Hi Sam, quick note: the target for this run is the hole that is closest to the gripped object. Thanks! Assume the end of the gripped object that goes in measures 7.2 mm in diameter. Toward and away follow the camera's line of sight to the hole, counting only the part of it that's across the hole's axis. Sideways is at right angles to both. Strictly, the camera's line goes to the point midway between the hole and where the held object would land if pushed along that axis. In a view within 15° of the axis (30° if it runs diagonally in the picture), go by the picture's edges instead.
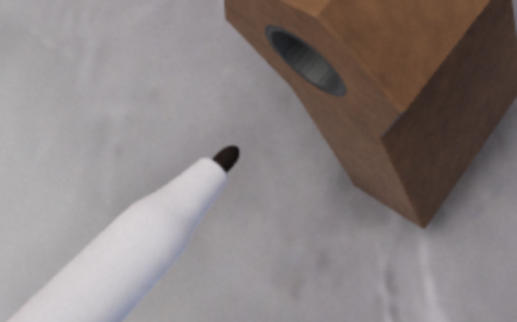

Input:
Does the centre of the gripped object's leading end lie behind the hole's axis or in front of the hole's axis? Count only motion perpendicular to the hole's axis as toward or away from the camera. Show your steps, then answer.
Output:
Leading end at [237, 147], hole at [305, 61]
Gap along the axis ≈ 13.1 mm
Pushed straight in, it lands at [305, 69]
Its miss has a component of 5.8 px away from the viewer
Scale that way ≈ 2.15 px/mm
Offset = 5.8 / 2.15 = 2.7 mm
So: Behind

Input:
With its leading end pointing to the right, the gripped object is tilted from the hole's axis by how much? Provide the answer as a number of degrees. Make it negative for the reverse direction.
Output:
3

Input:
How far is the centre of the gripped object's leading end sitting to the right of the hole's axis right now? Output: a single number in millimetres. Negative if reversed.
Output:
0.7

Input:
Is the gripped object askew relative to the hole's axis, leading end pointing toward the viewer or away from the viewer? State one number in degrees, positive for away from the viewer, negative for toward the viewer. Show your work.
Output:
If it were straight, the gripped object would be seen about 82° from end-on
It's seen about 70° from end-on
Its tail end leans 82 - 70 = 12° toward the viewer, so its leading end points away from the viewer
So: 12

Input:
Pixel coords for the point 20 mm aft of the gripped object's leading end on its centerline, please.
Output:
[110, 277]

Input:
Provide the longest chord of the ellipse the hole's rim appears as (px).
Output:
88 px

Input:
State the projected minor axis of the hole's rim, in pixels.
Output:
25 px

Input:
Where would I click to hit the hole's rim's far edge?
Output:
[297, 70]

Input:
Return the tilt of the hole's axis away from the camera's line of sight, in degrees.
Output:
74°

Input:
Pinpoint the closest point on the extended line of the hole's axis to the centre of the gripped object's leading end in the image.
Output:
[235, 141]

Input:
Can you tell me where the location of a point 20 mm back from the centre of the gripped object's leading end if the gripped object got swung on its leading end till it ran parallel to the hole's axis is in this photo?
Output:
[117, 285]

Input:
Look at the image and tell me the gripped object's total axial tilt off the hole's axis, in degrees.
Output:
13°

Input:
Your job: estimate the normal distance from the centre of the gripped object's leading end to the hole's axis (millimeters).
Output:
2.8 mm
